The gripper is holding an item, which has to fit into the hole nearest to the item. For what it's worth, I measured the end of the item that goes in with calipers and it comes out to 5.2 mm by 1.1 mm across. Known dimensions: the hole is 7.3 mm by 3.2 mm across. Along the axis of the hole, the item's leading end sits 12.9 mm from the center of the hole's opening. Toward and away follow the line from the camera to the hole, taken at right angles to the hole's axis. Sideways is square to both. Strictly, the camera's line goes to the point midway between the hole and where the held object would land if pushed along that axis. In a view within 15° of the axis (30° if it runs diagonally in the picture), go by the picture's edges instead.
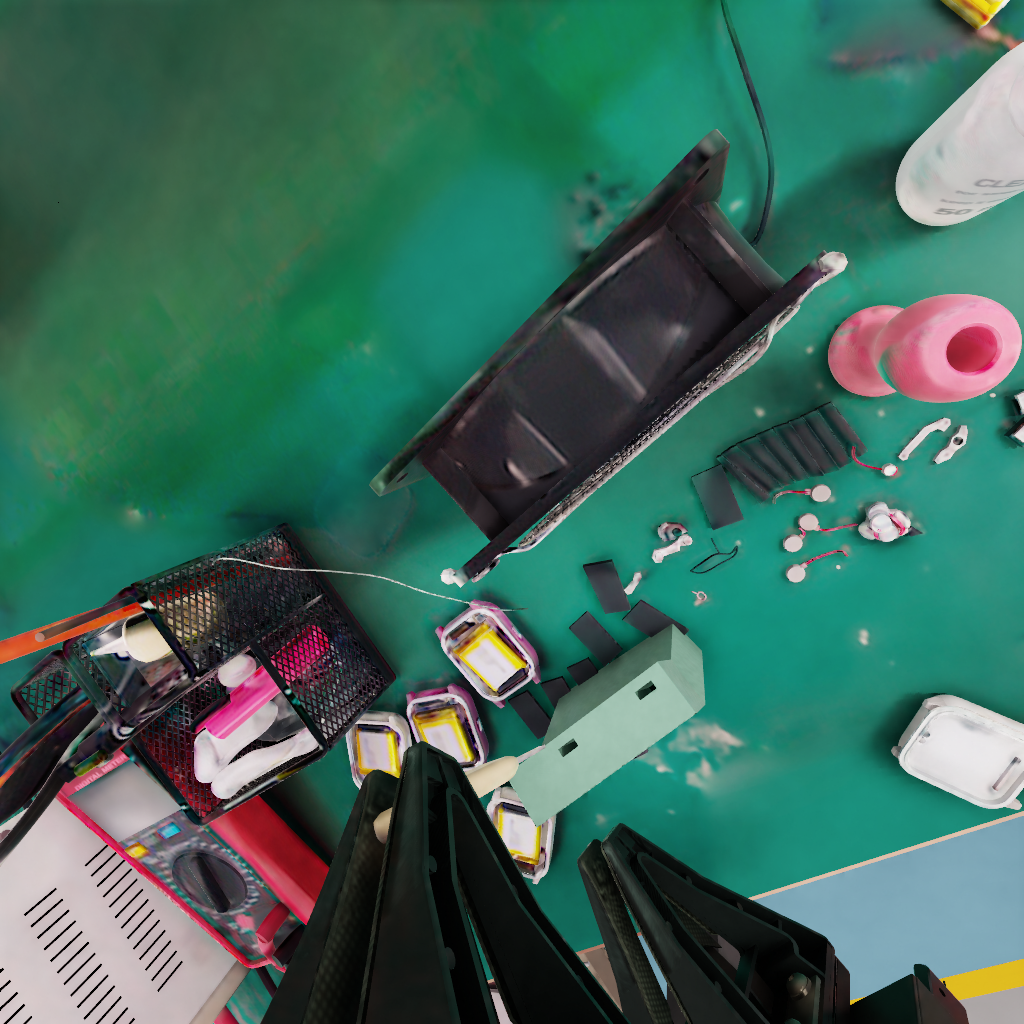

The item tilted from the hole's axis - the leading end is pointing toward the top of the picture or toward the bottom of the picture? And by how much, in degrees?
1 deg up
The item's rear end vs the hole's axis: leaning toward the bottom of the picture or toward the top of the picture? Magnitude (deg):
1 deg down
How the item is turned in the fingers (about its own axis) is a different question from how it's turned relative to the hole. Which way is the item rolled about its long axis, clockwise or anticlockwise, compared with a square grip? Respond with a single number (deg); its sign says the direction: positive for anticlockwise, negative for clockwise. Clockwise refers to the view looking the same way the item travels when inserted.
-13
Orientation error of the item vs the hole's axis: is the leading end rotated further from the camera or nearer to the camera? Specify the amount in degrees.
1 deg further
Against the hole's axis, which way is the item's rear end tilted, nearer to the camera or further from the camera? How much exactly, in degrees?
1 deg nearer
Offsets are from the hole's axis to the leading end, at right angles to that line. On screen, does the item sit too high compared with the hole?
Yes
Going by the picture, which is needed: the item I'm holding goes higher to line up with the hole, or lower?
lower
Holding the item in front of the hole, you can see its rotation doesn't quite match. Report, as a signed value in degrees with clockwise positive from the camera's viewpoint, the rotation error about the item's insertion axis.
+16 degrees
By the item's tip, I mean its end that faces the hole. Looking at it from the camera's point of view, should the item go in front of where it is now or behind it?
front
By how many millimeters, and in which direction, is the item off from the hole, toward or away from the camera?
4.1 mm away from the camera
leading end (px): (541, 747)
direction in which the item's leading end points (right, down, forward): [0.35, 0.19, 0.91]
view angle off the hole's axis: 19 deg
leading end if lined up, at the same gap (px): (557, 753)
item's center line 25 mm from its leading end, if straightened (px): (514, 759)
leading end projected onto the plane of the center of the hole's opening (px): (553, 741)
